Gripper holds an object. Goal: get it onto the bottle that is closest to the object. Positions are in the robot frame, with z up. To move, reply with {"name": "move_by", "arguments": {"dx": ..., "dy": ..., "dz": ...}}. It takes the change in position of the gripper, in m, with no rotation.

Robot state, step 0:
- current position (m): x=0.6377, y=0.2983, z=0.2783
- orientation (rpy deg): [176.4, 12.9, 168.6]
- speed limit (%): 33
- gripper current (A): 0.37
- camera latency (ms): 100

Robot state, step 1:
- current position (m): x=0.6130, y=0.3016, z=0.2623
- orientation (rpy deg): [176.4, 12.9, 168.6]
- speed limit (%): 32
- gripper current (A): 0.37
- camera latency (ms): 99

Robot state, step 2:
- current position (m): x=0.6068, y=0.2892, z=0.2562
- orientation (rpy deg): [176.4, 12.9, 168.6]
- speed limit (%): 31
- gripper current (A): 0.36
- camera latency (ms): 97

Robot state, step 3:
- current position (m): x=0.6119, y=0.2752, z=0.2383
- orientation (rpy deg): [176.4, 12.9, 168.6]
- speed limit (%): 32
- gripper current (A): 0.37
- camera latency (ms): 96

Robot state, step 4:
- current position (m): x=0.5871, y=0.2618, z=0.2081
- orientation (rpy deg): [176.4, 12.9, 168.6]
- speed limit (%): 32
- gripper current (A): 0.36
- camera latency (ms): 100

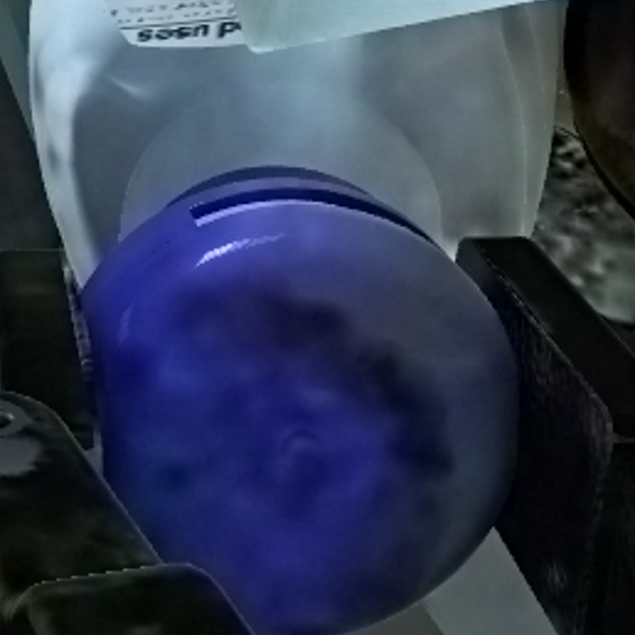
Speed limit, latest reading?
32%
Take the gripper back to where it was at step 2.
{"name": "move_by", "arguments": {"dx": 0.0197, "dy": 0.0274, "dz": 0.0481}}
